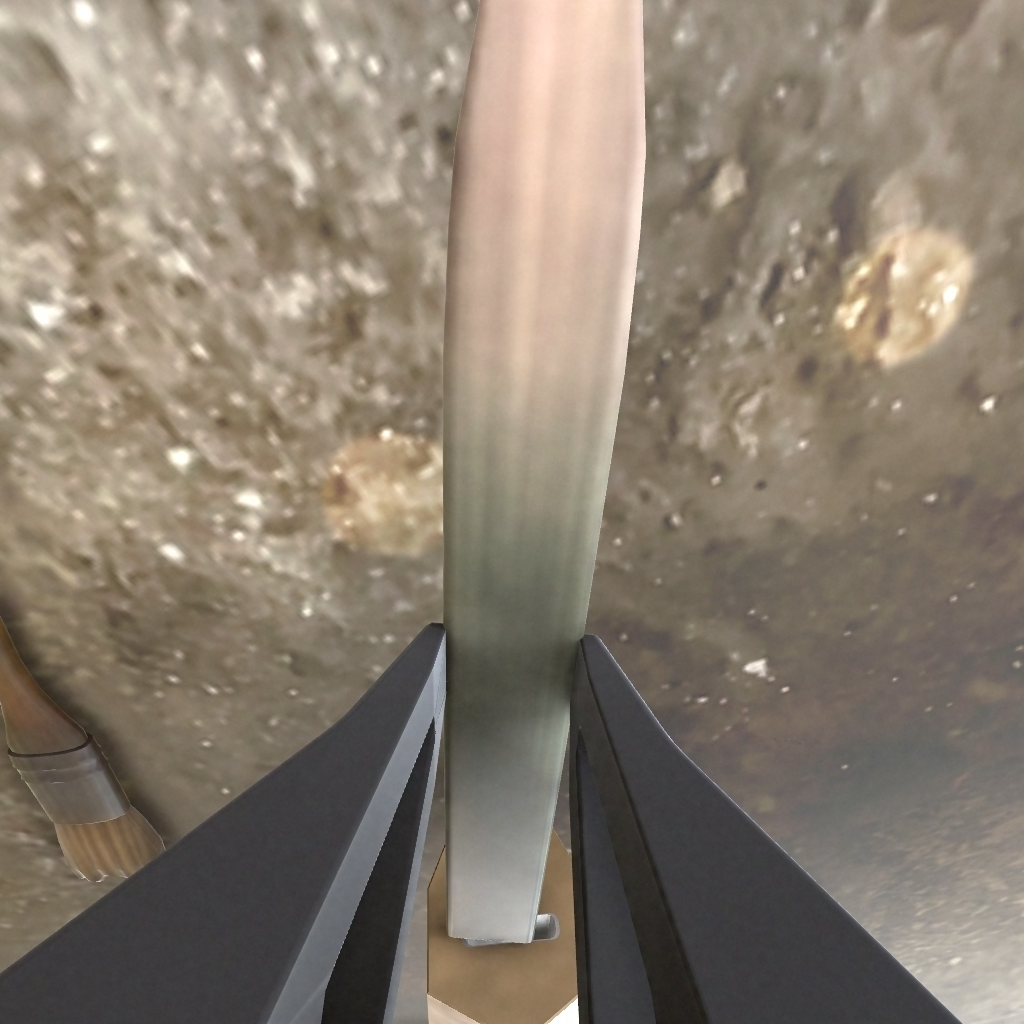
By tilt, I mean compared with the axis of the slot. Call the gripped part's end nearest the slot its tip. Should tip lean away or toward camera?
toward

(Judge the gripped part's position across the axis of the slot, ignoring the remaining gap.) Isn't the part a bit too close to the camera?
Yes

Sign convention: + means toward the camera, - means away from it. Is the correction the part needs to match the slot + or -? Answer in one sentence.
The correction is -.

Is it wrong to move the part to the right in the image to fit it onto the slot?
No

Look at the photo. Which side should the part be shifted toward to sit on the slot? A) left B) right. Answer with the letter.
B

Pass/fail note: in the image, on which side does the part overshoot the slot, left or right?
Left

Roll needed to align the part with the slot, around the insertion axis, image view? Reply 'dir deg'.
ccw 9

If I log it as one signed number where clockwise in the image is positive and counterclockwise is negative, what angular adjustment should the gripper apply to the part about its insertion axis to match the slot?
-9°
